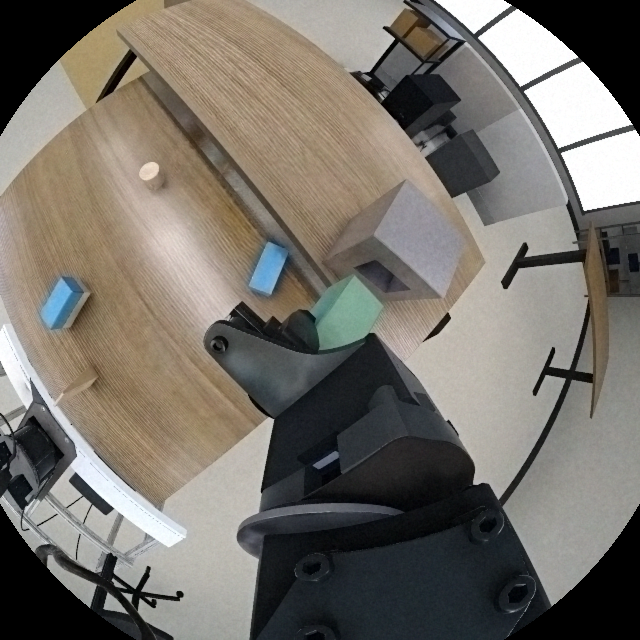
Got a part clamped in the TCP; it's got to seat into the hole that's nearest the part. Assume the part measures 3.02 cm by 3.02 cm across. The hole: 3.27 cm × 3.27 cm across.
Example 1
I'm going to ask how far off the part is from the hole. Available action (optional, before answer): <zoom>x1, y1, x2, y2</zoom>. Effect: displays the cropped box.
<zoom>280, 200, 460, 380</zoom>
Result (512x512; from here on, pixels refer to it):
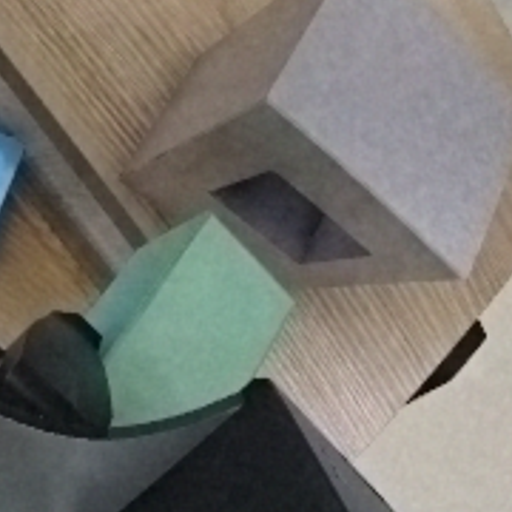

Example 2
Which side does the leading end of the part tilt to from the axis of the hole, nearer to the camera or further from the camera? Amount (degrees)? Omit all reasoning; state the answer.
Further, 19°

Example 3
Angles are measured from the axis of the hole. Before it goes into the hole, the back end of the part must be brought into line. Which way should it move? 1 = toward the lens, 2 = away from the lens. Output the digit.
2

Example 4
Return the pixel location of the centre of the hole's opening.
[287, 222]

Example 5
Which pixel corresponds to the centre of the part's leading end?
[216, 272]

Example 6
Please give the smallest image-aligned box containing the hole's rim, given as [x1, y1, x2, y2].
[207, 169, 374, 264]

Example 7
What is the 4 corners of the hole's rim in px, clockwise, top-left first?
[207, 192], [272, 169], [374, 255], [298, 264]

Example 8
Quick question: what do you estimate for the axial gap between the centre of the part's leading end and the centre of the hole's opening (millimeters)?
20.3 mm

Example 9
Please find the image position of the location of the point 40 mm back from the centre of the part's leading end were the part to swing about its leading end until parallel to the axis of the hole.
[130, 420]

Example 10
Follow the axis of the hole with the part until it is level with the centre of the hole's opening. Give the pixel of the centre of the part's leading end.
[255, 203]
